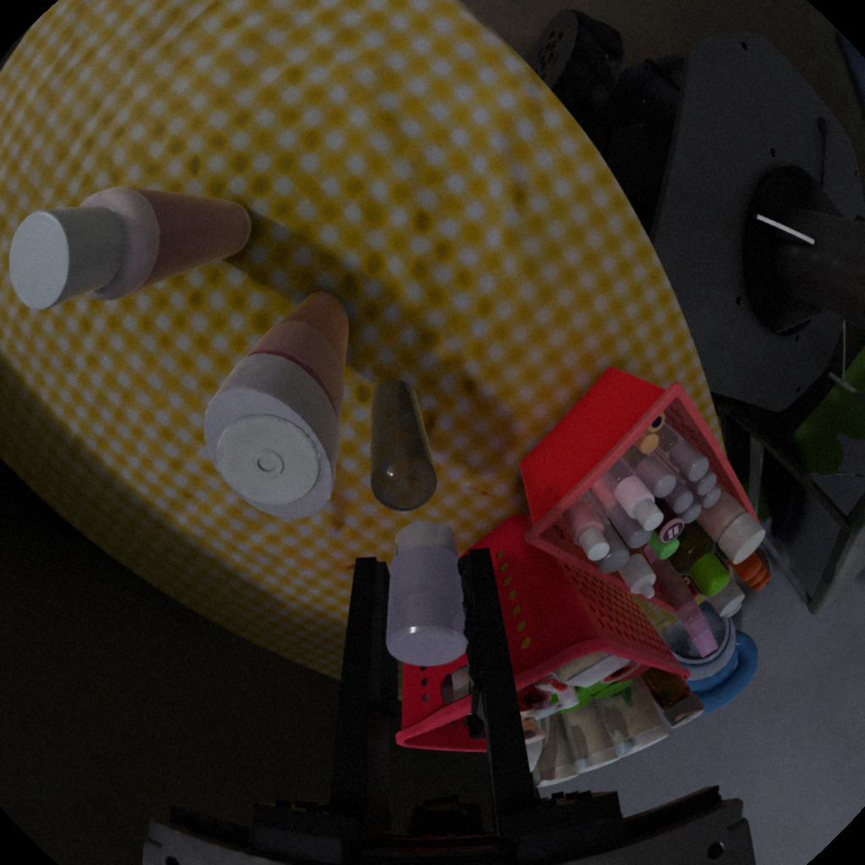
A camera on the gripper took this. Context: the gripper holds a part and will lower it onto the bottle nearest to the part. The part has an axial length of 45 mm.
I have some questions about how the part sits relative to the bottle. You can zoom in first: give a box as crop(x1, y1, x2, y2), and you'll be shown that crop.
crop(300, 400, 550, 650)
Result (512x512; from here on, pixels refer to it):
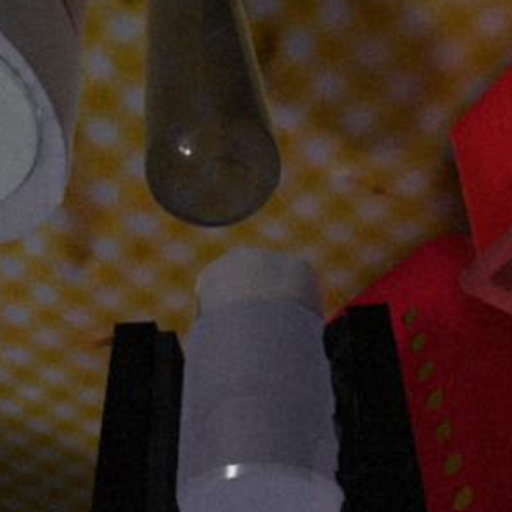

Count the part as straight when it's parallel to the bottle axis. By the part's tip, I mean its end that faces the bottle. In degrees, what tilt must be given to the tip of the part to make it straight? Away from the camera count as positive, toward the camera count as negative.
-2°

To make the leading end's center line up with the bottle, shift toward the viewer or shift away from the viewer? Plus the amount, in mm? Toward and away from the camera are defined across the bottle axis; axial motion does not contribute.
away, 2 mm

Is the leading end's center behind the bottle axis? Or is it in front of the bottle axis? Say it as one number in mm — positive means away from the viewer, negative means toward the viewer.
-2

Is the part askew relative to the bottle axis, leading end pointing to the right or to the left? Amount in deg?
right, 7°

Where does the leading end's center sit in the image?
(259, 294)

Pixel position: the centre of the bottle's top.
(216, 194)

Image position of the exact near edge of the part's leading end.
(253, 247)

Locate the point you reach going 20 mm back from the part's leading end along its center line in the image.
(259, 380)

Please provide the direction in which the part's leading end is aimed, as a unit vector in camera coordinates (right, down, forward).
[-0.01, -0.49, 0.87]

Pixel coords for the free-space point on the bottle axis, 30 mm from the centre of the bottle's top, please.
(230, 296)

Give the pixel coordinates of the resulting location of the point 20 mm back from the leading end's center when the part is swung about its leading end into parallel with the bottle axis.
(275, 381)

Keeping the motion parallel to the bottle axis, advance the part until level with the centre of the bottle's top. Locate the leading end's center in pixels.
(240, 184)

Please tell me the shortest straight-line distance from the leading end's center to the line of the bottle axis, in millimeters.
6 mm
